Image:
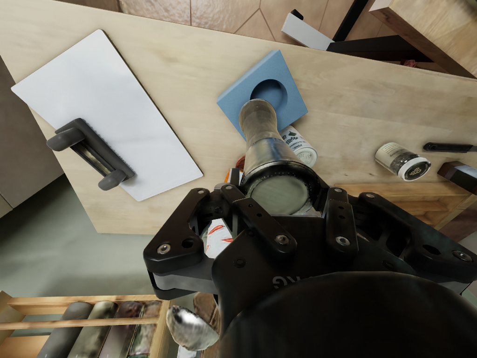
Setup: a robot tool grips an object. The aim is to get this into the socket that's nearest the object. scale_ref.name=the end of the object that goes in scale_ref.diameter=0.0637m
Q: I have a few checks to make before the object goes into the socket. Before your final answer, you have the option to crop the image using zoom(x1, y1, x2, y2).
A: zoom(180, 50, 360, 230)
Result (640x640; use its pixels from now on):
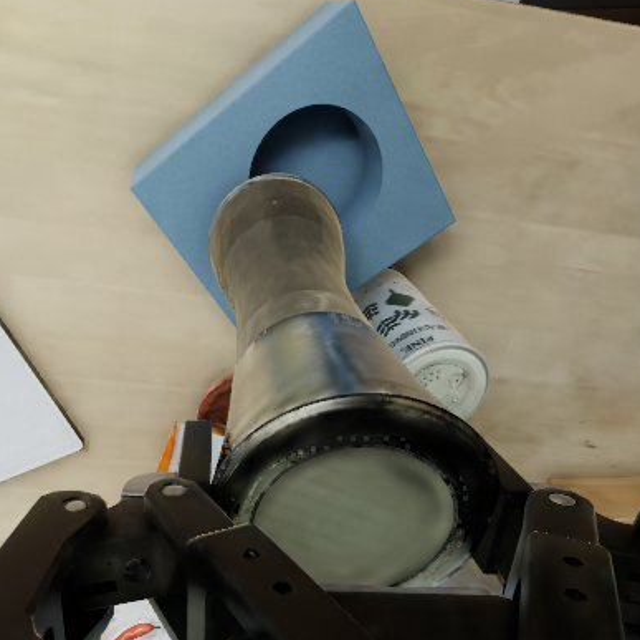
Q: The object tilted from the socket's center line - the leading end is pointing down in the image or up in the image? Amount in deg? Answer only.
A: up, 1 degree
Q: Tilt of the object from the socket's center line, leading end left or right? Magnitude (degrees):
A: right, 4 degrees
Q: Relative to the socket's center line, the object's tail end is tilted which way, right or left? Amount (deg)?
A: left, 4 degrees
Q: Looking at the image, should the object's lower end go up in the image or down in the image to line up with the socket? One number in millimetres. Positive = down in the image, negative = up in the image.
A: -24.1
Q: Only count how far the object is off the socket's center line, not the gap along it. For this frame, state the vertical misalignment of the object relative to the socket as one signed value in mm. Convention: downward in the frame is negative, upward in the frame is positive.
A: -24.1 mm
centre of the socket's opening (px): (315, 182)
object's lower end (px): (274, 245)
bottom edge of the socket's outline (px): (309, 252)
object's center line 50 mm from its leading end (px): (284, 285)
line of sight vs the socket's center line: 17 degrees
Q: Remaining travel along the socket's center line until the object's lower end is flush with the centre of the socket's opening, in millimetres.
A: Hard to tell from this far: roughly 8 to 41 mm. A closer look would settle it.
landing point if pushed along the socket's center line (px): (269, 236)
